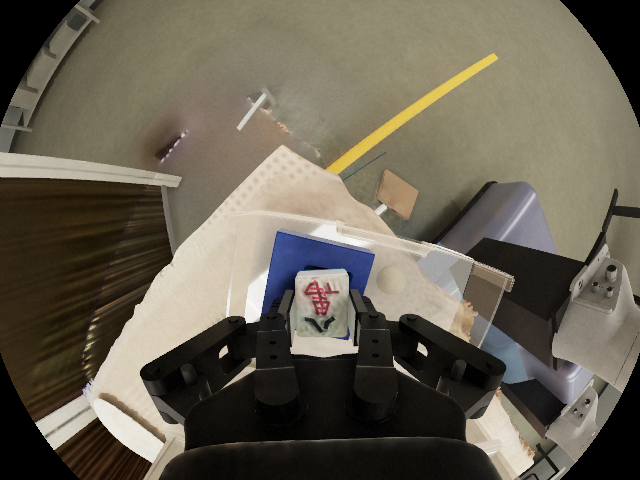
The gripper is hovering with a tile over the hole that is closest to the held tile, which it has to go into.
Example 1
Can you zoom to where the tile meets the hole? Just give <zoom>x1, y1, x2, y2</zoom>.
<zoom>250, 230, 380, 360</zoom>
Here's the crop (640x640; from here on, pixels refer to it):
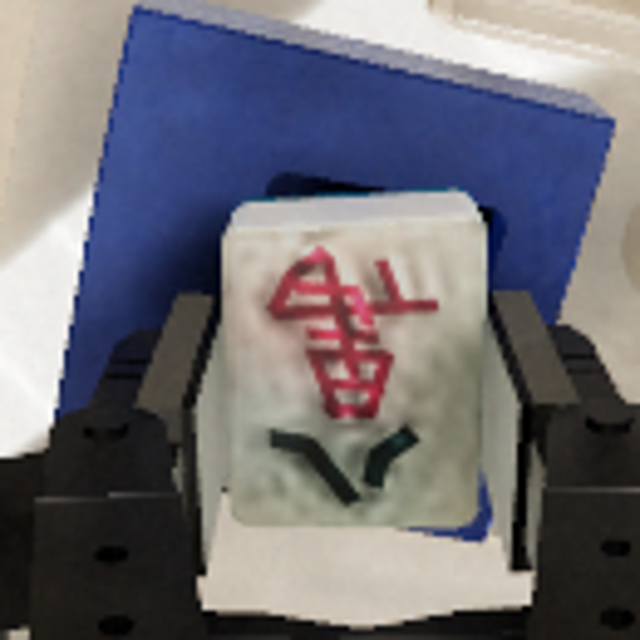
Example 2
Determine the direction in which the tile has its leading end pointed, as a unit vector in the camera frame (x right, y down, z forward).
[0.00, -0.09, 1.00]
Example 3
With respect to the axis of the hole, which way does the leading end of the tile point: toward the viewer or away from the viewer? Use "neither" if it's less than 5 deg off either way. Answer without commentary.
neither
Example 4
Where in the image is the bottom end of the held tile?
(352, 335)
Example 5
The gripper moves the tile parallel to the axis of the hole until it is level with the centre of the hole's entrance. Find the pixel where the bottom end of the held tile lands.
(352, 330)
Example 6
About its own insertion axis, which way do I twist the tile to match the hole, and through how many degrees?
Clockwise, through 14 degrees.
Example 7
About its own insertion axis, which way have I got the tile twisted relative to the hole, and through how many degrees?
Counterclockwise, through 14 degrees.
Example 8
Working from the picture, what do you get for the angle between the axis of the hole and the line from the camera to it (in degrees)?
22
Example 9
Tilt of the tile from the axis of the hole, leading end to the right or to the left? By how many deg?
0 deg
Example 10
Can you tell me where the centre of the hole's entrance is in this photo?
(355, 330)
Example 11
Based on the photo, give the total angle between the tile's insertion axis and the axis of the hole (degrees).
3
